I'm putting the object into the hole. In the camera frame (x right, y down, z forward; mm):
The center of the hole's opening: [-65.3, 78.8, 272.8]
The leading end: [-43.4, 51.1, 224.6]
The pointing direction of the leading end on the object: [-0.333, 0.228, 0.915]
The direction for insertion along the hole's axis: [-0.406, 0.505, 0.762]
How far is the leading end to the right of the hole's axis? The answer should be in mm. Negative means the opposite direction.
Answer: -2.5
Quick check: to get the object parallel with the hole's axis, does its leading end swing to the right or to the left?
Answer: left
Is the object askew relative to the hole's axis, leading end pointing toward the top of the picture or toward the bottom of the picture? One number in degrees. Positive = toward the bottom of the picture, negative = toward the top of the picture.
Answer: -18
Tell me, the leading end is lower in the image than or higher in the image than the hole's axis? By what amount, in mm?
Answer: lower, 3.5 mm
